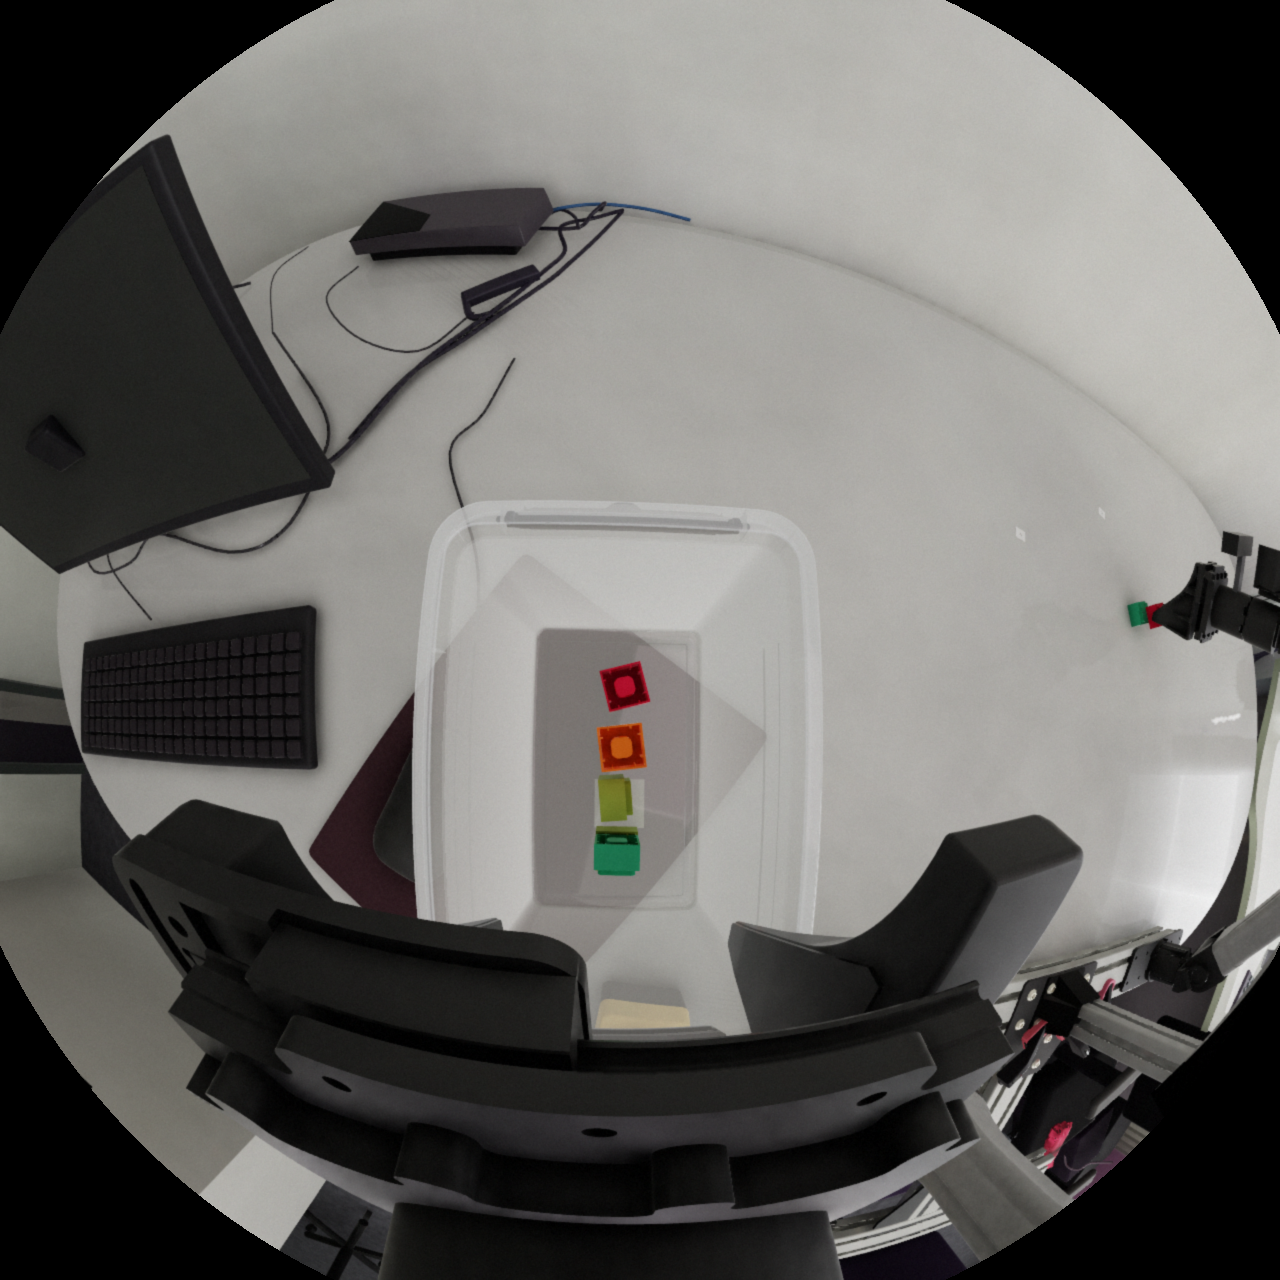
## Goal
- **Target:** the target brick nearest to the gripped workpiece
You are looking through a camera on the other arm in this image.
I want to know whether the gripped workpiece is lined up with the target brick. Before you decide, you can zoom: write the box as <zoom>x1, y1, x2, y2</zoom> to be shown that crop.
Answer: <zoom>1080, 580, 1180, 680</zoom>
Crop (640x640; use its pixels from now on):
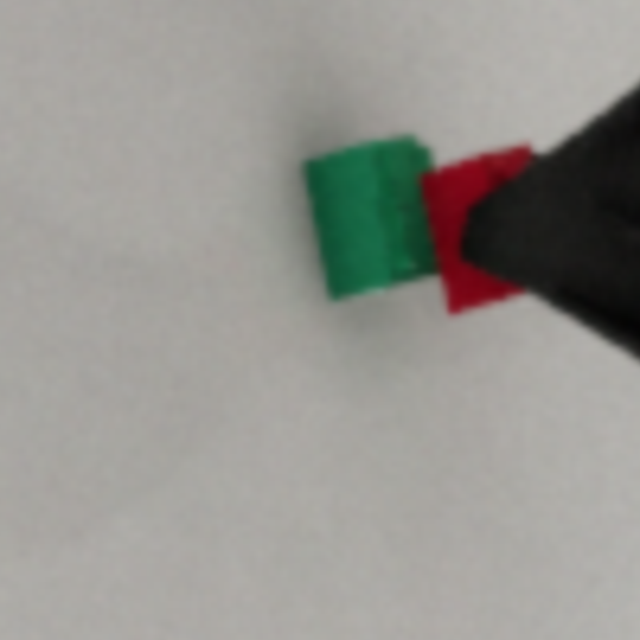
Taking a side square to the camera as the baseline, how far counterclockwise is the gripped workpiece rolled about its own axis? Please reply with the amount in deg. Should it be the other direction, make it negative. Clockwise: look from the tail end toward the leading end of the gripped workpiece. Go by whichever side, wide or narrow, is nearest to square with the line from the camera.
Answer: -1
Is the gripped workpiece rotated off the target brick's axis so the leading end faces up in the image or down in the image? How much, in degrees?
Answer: 1° down
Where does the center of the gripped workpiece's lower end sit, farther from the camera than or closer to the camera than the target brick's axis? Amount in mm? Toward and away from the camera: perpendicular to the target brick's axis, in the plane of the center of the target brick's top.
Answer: Unclear from this view: probably between 4 mm farther and 20 mm farther. I'd look again from closer, or from another side.
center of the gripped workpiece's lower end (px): (459, 238)
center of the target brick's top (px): (420, 204)
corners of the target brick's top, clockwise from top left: (385, 148), (430, 141), (454, 258), (410, 268)
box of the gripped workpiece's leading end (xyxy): [417, 163, 499, 315]
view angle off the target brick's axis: 63°
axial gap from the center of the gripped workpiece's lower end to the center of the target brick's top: 2 mm
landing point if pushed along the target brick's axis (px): (454, 239)
